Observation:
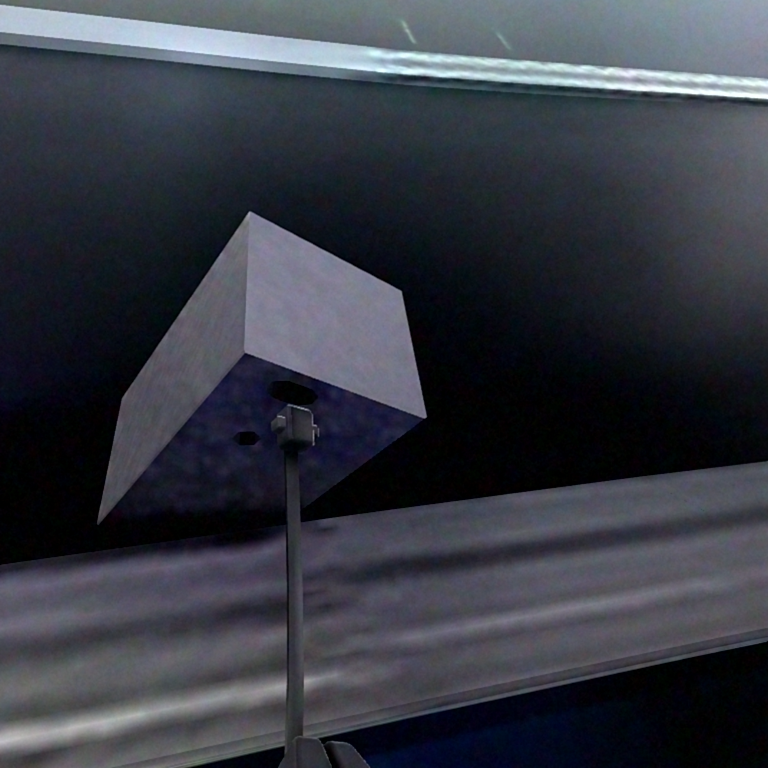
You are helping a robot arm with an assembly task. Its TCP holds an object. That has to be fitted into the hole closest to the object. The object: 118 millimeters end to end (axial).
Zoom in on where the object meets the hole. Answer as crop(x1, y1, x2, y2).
crop(170, 300, 400, 530)
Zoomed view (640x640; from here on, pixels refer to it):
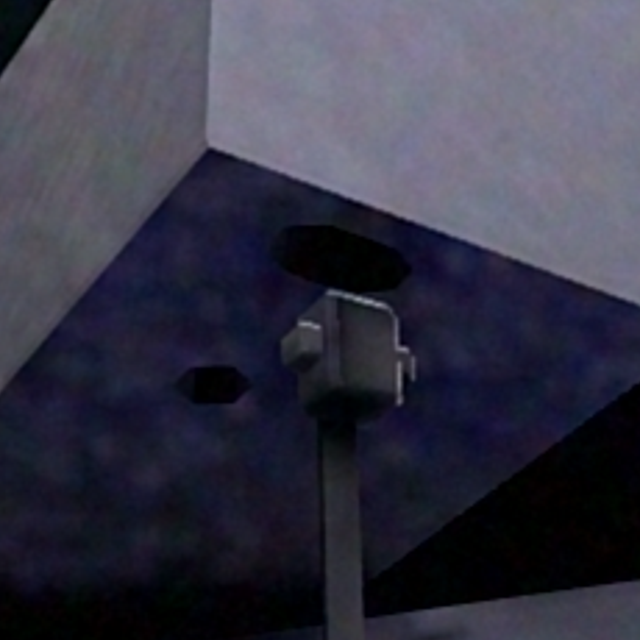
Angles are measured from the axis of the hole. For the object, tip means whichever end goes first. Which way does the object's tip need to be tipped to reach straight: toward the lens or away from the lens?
Away from the lens, by 2°.
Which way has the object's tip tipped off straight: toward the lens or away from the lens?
Toward the lens, by 2°.
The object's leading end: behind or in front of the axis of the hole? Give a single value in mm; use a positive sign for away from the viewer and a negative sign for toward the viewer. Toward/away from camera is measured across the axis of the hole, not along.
-1.4
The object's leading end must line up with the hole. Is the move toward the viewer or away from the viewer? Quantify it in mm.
1.4 mm away
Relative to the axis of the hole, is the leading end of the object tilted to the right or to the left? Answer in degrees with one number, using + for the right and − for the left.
2
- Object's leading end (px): (347, 307)
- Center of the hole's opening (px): (339, 260)
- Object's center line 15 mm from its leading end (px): (345, 473)
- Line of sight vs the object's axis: 57 degrees
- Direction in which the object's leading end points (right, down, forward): [-0.08, -0.82, 0.57]
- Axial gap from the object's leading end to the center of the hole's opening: 5.9 mm
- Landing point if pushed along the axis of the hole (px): (345, 250)
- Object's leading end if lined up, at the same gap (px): (340, 317)
